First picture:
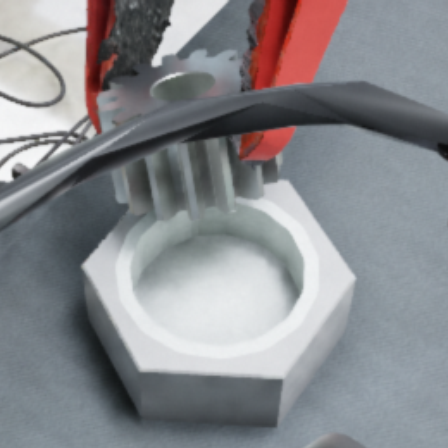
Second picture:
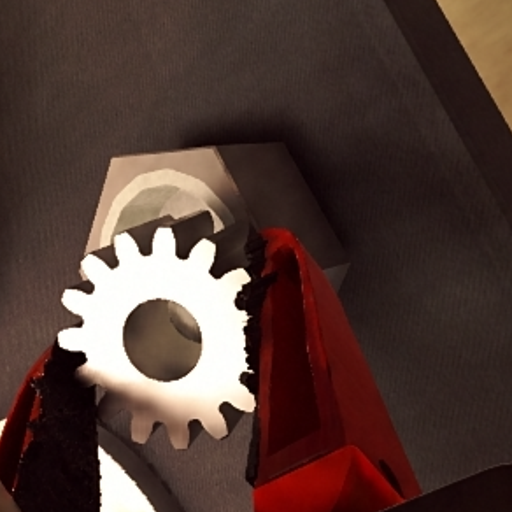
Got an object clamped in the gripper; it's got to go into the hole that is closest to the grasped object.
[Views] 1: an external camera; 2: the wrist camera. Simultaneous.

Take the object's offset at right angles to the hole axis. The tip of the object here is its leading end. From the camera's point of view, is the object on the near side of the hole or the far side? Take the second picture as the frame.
The near side.
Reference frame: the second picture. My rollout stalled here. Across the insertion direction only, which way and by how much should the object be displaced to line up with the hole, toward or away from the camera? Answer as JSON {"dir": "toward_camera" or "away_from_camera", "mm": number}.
{"dir": "away_from_camera", "mm": 18.7}
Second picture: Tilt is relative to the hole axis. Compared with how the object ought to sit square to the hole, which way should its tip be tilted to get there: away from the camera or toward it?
Toward it
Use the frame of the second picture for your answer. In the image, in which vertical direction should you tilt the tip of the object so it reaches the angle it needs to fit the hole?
Down
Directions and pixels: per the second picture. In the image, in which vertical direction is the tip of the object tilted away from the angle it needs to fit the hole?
Up
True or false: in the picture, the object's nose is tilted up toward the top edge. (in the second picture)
True
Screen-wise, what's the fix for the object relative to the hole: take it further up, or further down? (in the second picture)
Take it further up on the screen.
